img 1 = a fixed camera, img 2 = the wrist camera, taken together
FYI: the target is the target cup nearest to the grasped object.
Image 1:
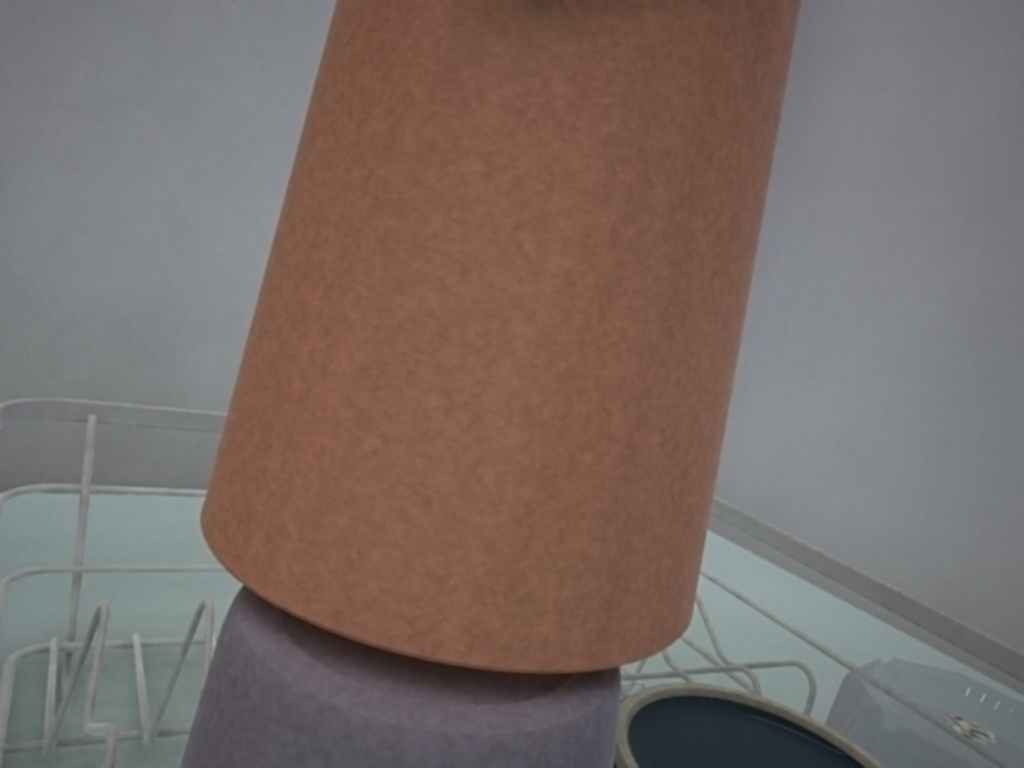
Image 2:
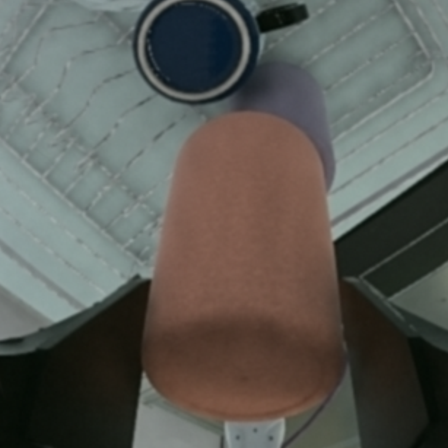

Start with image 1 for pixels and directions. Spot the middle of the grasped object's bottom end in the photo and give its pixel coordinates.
(454, 540)
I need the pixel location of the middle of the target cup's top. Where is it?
(434, 612)
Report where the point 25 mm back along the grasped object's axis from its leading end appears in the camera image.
(483, 409)
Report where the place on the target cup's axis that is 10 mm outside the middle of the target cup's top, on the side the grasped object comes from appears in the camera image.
(447, 552)
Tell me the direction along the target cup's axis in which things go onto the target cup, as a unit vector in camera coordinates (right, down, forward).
[-0.21, 0.97, 0.14]
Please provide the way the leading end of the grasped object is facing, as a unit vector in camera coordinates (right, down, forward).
[-0.22, 0.96, 0.15]
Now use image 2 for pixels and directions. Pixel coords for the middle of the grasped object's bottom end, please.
(248, 183)
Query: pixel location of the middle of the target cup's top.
(284, 175)
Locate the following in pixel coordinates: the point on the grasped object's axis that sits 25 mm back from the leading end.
(247, 205)
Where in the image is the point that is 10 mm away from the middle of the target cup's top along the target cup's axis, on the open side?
(285, 183)
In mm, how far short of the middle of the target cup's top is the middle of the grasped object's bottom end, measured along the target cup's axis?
4.3 mm
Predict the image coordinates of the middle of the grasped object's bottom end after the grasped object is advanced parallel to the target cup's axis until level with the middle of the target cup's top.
(248, 179)
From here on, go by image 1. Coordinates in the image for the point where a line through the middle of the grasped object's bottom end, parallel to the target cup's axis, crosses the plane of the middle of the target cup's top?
(449, 562)
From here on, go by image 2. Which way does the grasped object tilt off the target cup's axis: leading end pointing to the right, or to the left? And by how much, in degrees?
1° left
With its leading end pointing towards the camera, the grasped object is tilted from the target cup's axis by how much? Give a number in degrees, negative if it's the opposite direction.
0
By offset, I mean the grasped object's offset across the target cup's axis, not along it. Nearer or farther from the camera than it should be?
farther
